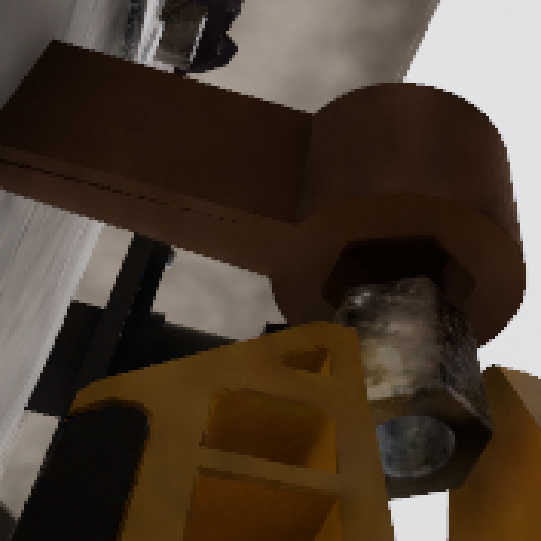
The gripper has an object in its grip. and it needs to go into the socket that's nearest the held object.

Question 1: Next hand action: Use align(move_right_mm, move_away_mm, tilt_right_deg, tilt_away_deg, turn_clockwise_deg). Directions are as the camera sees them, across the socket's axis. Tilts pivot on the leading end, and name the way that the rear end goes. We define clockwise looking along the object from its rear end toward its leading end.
align(0.0, -5.7, -5, 7, 0)

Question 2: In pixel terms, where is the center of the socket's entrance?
(398, 288)

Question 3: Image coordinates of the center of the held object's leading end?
(397, 332)

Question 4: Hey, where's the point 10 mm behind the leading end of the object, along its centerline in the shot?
(403, 389)

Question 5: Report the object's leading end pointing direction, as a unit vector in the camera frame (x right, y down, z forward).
[-0.09, -0.48, 0.87]

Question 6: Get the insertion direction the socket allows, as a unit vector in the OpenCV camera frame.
[0.00, -0.58, 0.81]

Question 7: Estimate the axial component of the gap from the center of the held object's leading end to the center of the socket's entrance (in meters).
0.003 m

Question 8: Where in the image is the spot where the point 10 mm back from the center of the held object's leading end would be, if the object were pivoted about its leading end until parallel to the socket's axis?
(395, 396)

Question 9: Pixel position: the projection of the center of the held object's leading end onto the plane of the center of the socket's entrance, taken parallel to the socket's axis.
(397, 317)
